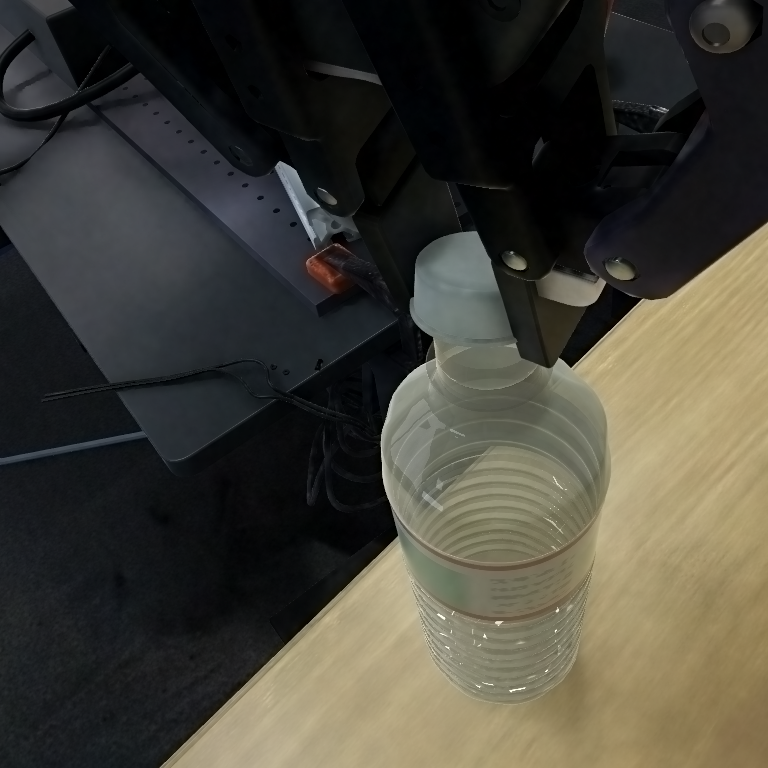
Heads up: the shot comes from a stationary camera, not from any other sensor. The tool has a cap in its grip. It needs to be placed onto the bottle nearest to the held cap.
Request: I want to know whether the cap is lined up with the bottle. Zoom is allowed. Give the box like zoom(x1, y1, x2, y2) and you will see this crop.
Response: zoom(370, 170, 630, 430)
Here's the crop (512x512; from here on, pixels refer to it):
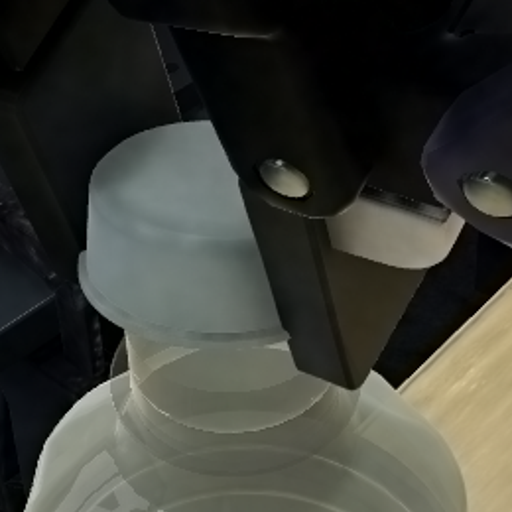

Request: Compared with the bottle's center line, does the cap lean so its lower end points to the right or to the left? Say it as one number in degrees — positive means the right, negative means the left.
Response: -6

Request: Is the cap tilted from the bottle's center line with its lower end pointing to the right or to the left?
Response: Left

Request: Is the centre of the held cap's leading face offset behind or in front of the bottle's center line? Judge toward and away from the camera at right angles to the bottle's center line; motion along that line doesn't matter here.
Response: In front

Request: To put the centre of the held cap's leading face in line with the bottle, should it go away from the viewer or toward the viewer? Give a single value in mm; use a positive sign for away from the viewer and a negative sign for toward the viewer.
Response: 2.2

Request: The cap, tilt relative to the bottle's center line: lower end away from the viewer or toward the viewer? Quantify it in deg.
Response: Toward, 12 degrees

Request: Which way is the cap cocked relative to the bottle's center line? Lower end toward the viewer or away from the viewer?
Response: Toward

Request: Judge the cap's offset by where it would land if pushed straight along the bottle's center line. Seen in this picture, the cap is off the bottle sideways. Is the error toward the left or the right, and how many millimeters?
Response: Toward the left, 2.2 mm

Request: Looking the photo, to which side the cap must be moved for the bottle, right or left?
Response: Right

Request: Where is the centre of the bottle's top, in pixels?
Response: (233, 351)

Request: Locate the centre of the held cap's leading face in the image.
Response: (209, 273)

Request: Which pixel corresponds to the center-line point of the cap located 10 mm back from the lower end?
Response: (215, 195)

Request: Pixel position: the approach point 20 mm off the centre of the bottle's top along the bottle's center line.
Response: (227, 229)

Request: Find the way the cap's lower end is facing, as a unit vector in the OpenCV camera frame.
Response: [0.02, 0.78, 0.63]

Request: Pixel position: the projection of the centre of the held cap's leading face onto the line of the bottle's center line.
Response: (229, 258)

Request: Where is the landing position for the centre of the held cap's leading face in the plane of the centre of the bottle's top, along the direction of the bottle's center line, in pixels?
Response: (215, 366)
